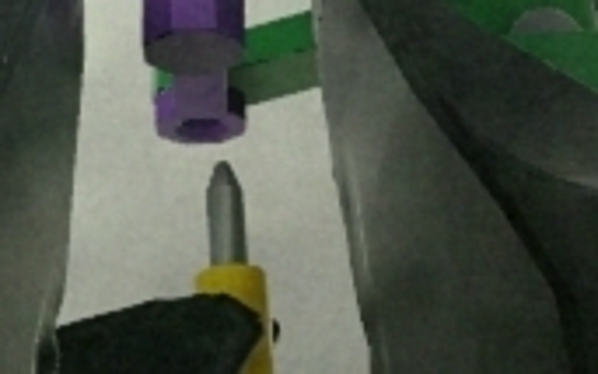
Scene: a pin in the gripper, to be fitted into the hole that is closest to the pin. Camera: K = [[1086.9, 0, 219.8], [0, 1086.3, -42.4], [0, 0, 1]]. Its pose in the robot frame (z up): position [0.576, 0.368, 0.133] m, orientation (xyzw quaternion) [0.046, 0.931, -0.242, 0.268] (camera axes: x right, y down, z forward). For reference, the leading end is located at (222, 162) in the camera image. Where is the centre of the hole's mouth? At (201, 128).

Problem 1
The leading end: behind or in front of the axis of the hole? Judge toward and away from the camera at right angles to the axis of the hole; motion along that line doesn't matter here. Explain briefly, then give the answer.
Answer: Leading end at (222, 162), hole at (201, 128)
Gap along the axis ≈ 5.0 mm
Pushed straight in, it lands at (221, 138)
Its miss has a component of 11.2 px away from the viewer
Scale that way ≈ 1.87 px/mm
Offset = 11.2 / 1.87 = 6.0 mm
Final answer: Behind
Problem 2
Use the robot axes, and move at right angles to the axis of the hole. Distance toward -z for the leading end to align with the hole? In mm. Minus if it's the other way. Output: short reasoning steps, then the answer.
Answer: Move to the right ≈ -3.9 mm, along [-0.85, -0.08, -0.52]
Move away from the viewer ≈ -6.0 mm, along [0.51, 0.04, -0.86]
z: -3.9 × -0.52 + -6.0 × -0.86 = 7.2 mm
Final answer: -7.2
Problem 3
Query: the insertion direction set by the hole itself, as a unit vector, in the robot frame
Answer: [0.09, -1.00, 0.01]
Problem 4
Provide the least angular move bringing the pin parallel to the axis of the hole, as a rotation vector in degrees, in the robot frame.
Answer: [1, 0, -1]
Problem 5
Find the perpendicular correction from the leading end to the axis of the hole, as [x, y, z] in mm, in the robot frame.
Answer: [0.3, 0.1, 7.2]
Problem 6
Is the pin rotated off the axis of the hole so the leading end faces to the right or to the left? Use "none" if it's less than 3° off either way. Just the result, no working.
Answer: none
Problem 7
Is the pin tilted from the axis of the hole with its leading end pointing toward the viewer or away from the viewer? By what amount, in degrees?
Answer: 0°
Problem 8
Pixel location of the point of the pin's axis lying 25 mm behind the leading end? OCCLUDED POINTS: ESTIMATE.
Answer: (231, 289)
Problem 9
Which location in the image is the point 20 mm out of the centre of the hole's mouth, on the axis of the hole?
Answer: (204, 228)
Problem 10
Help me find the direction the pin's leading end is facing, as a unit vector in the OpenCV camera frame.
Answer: [-0.07, -0.86, 0.51]
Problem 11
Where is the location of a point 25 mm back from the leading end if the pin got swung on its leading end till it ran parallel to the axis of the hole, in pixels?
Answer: (227, 289)
